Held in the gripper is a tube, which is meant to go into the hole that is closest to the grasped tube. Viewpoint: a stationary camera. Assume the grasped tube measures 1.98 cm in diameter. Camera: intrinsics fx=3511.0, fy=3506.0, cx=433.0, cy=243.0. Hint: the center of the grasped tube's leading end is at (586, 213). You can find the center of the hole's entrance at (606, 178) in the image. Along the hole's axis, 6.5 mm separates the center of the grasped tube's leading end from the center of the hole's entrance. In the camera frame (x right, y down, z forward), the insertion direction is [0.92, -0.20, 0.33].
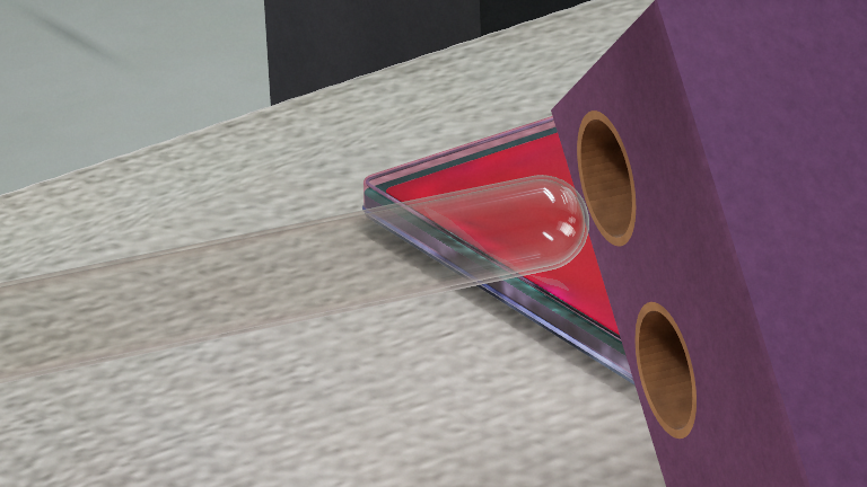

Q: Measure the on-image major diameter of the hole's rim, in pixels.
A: 120 px
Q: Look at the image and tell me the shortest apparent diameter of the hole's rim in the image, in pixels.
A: 45 px
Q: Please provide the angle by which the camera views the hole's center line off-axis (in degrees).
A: 67.9°
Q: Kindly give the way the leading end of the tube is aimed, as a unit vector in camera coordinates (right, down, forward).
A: [0.96, -0.20, 0.21]
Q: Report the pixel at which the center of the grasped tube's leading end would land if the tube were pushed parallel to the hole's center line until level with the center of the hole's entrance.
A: (615, 207)
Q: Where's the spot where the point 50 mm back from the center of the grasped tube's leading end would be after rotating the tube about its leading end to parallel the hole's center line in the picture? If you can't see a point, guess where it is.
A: (362, 262)
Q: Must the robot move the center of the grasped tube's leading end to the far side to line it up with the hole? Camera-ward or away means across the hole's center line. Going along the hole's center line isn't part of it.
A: Yes
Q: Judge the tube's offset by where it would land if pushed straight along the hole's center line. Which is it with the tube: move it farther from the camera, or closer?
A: Move it farther from the camera, 1.5 mm.
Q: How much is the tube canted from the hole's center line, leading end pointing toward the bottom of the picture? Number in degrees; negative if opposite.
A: 0.8
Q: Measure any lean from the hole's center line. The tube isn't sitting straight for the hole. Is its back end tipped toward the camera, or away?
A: Away
